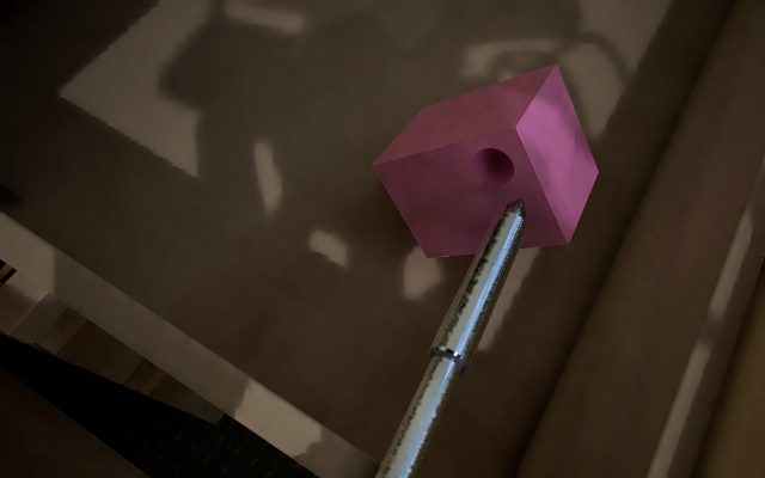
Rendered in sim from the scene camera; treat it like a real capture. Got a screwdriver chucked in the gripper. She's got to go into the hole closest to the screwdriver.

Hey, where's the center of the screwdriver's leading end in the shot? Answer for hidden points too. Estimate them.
(522, 198)
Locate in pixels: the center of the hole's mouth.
(493, 167)
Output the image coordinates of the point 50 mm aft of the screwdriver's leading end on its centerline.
(459, 334)
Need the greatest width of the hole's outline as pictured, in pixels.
44 px
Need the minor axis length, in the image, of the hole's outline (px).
35 px
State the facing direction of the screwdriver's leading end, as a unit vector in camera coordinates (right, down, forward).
[0.44, -0.66, 0.60]
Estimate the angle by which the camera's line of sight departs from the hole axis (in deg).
39°
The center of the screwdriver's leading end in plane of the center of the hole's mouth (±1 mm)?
no
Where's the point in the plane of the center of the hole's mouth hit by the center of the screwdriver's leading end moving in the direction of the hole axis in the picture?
(526, 190)
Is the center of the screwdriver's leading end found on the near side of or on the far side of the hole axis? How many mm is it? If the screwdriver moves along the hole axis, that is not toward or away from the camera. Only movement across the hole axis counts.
far side, 2 mm
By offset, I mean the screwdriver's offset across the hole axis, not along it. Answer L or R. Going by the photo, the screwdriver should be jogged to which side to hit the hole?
L
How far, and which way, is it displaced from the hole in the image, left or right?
12 mm right
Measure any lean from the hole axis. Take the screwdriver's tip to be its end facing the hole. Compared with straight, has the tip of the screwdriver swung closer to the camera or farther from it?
closer
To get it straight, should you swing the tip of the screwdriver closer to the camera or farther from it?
farther
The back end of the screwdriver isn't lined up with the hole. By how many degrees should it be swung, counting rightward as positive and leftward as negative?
-3°
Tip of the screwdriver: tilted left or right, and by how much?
Left by 3°
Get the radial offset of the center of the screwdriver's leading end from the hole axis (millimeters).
12 mm
